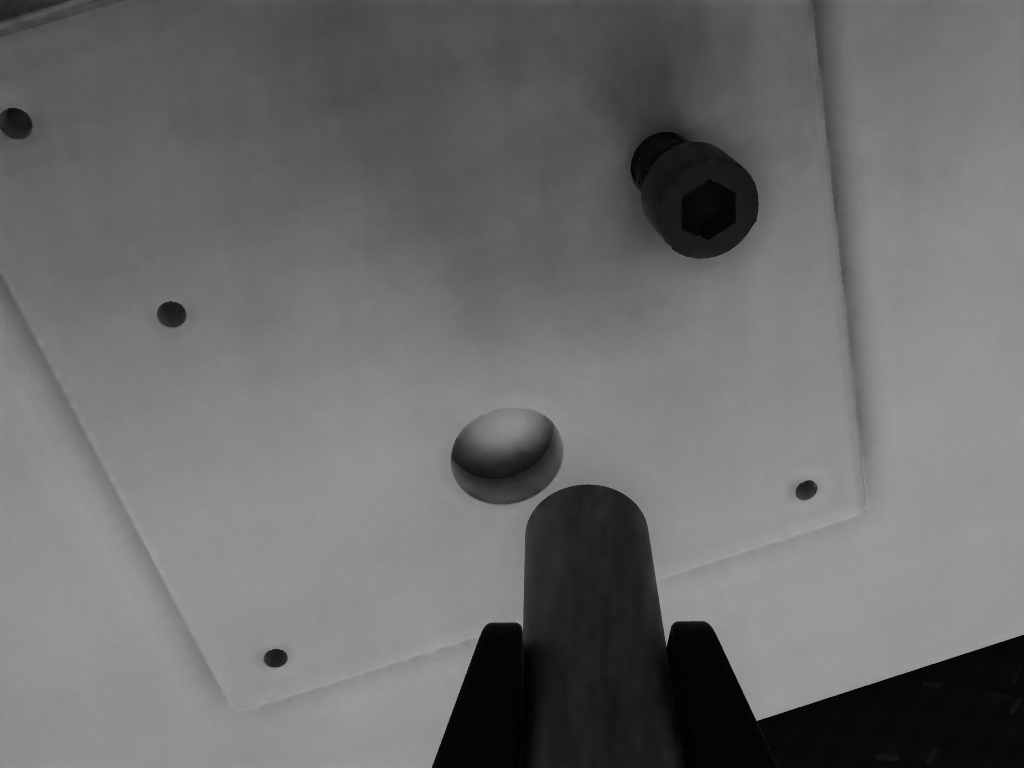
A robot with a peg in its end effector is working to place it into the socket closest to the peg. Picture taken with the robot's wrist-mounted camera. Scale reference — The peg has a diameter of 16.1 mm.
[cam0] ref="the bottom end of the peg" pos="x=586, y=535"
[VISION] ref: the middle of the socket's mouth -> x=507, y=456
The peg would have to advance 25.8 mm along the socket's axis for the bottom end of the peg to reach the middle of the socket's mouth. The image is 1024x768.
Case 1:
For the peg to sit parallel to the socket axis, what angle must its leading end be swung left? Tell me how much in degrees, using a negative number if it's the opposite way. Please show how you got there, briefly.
Leading end at x=586, y=535
30 mm back along its center line: x=596, y=693
If it were straight, that would be at x=651, y=696
The difference has a component of 50.1 px left
At about 9.33 px/mm, that's 50.1 / 9.33 = 5.4 mm
Its tail end leans asin(5.4 / 30) = 10° that way, so its leading end points right
Answer: 10

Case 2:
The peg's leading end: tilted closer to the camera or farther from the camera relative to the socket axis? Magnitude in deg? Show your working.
If it were straight, the peg would be seen about 38° from end-on
It's seen about 34° from end-on
Its tail end leans 38 - 34 = 4° closer to the camera, so its leading end points farther from the camera
Answer: Farther, 4°

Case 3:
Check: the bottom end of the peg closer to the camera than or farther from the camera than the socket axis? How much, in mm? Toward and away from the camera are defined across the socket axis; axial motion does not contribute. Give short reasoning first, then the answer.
Leading end at x=586, y=535, socket at x=507, y=456
Gap along the axis ≈ 25.8 mm
Pushed straight in, it lands at x=547, y=436
Its miss has a component of 5.9 px closer to the camera
Scale that way ≈ 5.56 px/mm
Offset = 5.9 / 5.56 = 1.1 mm
Answer: Closer, 1.1 mm

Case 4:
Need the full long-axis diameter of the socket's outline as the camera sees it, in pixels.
113 px

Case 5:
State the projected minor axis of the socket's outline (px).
95 px

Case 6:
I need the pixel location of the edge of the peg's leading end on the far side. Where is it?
x=602, y=583

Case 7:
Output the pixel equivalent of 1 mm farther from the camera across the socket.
5.5

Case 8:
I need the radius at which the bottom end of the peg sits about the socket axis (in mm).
6.7 mm
